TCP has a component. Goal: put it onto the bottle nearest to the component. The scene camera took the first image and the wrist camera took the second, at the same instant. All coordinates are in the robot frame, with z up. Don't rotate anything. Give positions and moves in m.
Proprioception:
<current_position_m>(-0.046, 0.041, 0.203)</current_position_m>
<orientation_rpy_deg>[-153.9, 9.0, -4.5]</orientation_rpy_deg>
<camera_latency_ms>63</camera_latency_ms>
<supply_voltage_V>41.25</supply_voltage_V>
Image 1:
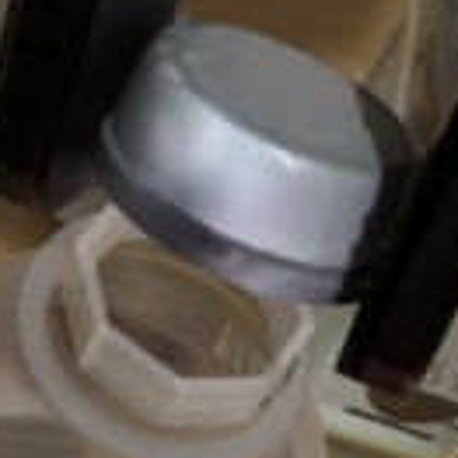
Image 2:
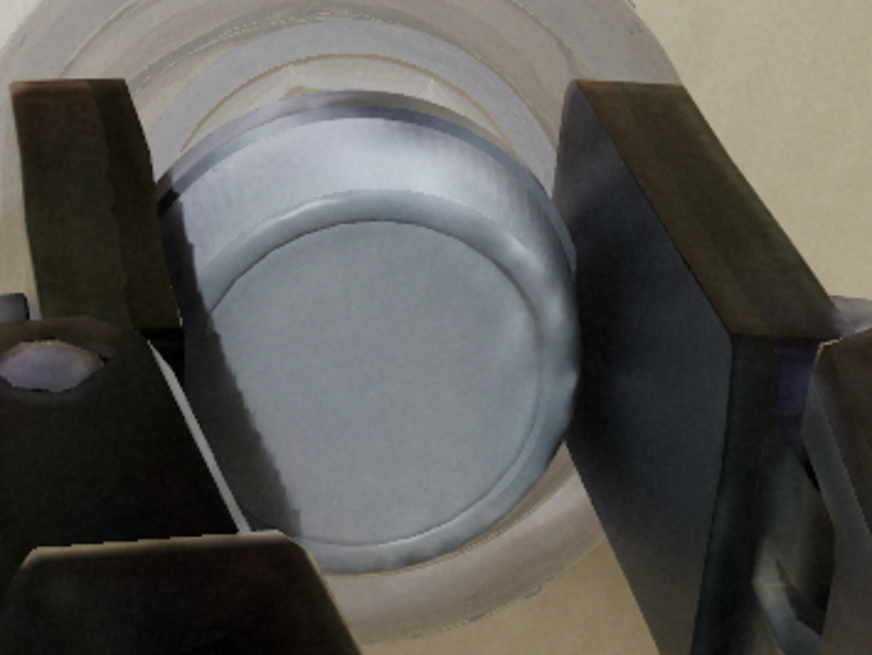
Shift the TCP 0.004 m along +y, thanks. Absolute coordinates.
(-0.046, 0.045, 0.203)
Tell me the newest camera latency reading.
63 ms
